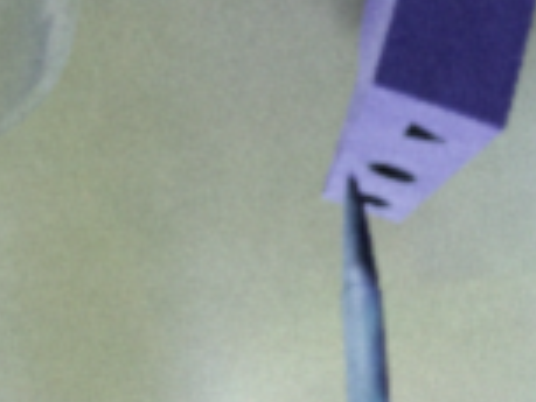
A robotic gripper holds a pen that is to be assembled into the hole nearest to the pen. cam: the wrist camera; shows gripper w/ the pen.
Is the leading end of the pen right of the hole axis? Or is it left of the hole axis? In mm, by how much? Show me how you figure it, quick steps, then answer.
Leading end at (350, 171), hole at (391, 172)
Gap along the axis ≈ 2.8 mm
Pushed straight in, it lands at (353, 160)
Its miss has a component of 40.0 px left
Scale that way ≈ 4.35 px/mm
Offset = 40.0 / 4.35 = 9.2 mm
Final answer: 9.2 mm left
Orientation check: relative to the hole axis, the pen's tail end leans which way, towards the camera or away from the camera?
towards
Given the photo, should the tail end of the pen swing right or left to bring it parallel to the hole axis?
left
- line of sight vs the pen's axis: 60°
